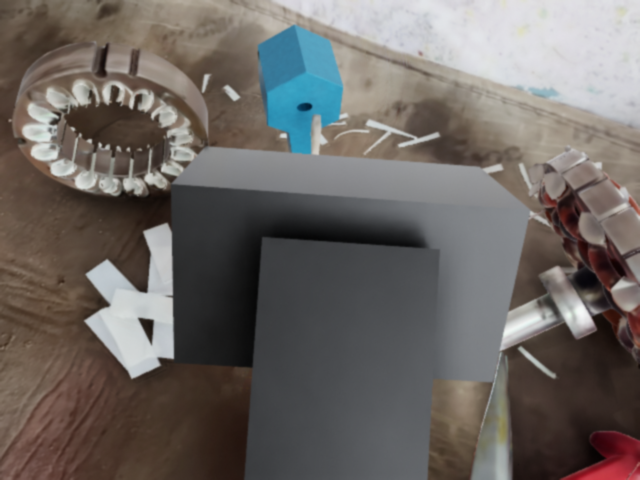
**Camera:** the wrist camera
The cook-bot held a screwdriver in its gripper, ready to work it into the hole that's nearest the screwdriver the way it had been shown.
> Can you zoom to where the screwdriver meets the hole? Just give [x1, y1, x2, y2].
[260, 60, 360, 160]
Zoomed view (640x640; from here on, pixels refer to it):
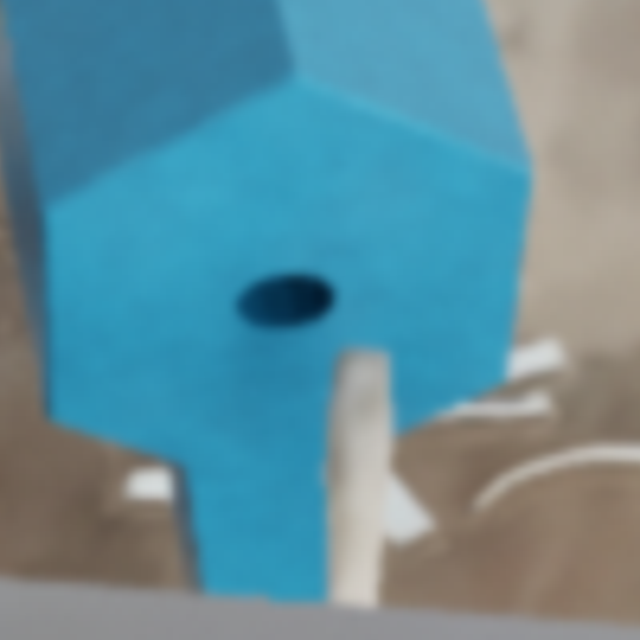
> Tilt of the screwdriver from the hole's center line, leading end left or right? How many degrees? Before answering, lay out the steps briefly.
Leading end at (362, 350)
10 mm back along its center line: (358, 453)
If it were straight, that would be at (387, 449)
The difference has a component of 29.1 px left
At about 13.99 px/mm, that's 29.1 / 13.99 = 2.1 mm
Its tail end leans asin(2.1 / 10) = 12° that way, so its leading end points right
Final answer: 12 degrees right
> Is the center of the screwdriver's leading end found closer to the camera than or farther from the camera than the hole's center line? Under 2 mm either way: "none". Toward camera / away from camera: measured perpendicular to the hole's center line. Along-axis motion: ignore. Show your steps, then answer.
Leading end at (362, 350), hole at (285, 301)
Gap along the axis ≈ 9.6 mm
Pushed straight in, it lands at (339, 259)
Its miss has a component of 27.3 px closer to the camera
Scale that way ≈ 9.87 px/mm
Offset = 27.3 / 9.87 = 2.8 mm
Final answer: Closer
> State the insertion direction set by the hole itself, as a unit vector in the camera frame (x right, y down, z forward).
[-0.18, -0.83, 0.54]
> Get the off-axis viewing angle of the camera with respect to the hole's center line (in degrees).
44
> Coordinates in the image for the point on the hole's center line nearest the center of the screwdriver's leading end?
(307, 392)
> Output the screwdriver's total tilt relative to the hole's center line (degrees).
12
